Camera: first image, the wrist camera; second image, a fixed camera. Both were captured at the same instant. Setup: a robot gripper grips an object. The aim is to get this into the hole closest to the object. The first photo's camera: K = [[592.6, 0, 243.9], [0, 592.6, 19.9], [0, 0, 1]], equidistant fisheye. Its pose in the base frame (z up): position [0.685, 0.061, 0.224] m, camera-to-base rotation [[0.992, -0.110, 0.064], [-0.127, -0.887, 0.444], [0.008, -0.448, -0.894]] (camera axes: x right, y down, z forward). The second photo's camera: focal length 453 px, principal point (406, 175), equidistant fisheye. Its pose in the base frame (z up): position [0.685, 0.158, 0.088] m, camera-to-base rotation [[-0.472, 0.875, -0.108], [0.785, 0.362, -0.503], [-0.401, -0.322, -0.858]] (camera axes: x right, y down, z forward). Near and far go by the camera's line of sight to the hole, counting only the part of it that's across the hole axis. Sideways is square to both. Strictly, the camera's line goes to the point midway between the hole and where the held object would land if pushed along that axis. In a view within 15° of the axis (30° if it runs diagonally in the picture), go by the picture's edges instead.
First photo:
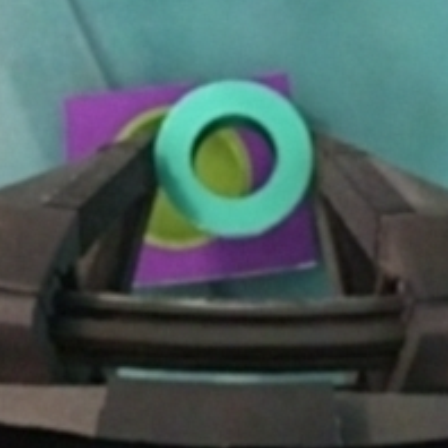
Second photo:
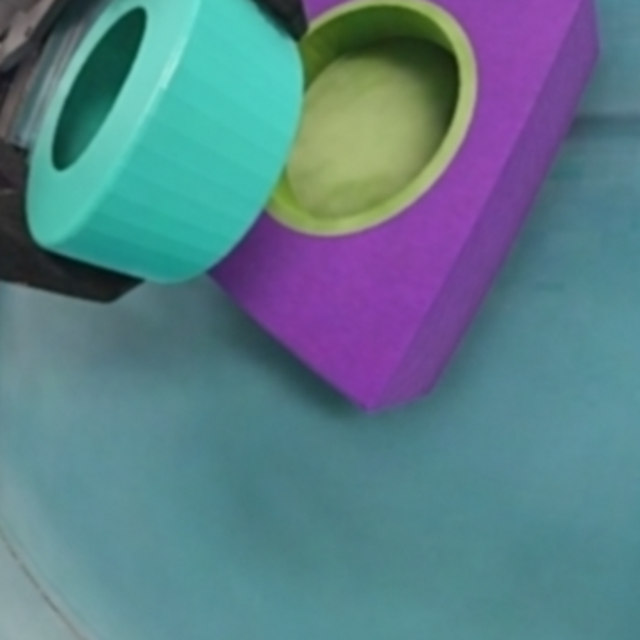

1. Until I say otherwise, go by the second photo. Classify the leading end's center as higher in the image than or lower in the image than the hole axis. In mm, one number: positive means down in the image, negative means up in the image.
19.5
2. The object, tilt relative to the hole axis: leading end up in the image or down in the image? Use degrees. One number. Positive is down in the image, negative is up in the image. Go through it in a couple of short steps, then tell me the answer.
Leading end at (195, 142)
10 mm back along its center line: (144, 114)
If it were straight, that would be at (145, 116)
The difference has a component of 0.3 px up in the image
At about 7.11 px/mm, that's 0.3 / 7.11 = 0.0 mm
Its tail end leans asin(0.0 / 10) = 0° that way
So: 0
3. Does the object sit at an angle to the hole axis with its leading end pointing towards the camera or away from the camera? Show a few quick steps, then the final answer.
Leading end at (195, 142)
10 mm back along its center line: (144, 114)
If it were straight, that would be at (145, 116)
The difference has a component of 2.1 px away from the camera
At about 3.31 px/mm, that's 2.1 / 3.31 = 0.6 mm
Its tail end leans asin(0.6 / 10) = 3° that way, so its leading end points towards the camera
So: Towards
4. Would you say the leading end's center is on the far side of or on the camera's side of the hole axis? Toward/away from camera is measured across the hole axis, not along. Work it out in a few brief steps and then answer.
The second photo: leading end at (195, 142), hole at (344, 101)
The first photo: leading end at (234, 166), hole at (177, 175)
Let g be the gap along the axis, d the offset away from the second photo's camera, and s the offset downward in the second photo
s ≈ 19.5 mm
In the second photo it looks 13.3 mm out along the axis: 0.68 g + 0.72 d - 0.13 s = 13.3
In the first photo it looks -5.3 mm out along the axis: 0.23 g - 0.88 d - 0.43 s = -5.3
Solving: g = 21.1 mm, d = 2.0 mm
So: Far side
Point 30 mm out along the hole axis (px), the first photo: (166, 154)
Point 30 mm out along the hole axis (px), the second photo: (235, 5)
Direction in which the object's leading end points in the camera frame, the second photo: [0.45, 0.35, 0.82]
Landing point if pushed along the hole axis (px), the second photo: (279, 185)
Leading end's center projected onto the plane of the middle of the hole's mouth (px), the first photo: (235, 179)
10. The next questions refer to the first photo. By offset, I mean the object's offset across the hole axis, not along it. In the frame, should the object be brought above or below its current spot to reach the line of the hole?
Above
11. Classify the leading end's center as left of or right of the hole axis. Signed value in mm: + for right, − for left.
19.6
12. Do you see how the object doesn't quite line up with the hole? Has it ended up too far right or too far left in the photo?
It's ended up too far right.
